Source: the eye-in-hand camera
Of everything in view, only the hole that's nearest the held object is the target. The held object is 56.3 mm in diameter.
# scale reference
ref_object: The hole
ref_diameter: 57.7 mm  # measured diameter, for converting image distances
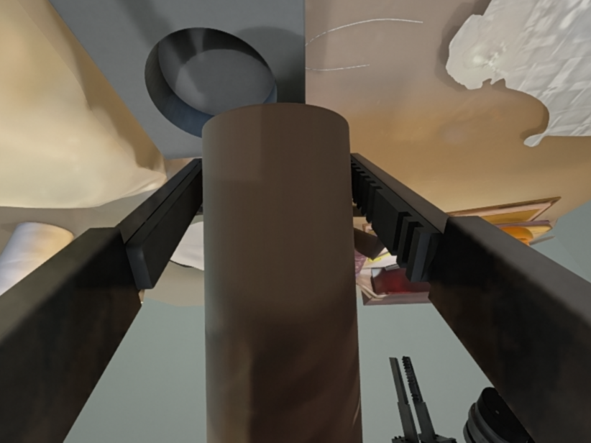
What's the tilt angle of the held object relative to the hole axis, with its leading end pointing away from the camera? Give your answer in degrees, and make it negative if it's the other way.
-27
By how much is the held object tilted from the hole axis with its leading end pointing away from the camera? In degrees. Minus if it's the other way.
-27
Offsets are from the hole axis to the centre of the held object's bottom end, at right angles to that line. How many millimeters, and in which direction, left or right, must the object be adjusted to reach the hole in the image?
27.2 mm, left
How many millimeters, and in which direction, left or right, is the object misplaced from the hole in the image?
27.2 mm, right
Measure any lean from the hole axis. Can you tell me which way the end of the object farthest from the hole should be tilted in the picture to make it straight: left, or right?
Left
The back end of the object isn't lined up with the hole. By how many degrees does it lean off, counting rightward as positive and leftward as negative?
+5°
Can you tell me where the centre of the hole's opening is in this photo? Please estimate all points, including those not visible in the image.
(213, 96)
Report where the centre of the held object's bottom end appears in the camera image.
(274, 132)
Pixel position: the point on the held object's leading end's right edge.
(340, 134)
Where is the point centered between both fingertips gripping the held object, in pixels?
(276, 170)
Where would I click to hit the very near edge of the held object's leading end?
(296, 100)
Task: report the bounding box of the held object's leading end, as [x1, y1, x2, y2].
[202, 100, 348, 150]
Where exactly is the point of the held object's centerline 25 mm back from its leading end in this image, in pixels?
(276, 195)
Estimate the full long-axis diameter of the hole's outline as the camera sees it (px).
137
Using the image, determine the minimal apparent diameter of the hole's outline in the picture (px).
107
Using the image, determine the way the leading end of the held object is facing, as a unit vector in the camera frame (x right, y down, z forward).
[-0.03, -0.98, 0.18]
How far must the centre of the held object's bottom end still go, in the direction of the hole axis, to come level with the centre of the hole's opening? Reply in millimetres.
22.7 mm
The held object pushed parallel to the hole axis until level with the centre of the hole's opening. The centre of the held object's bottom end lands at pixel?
(273, 98)
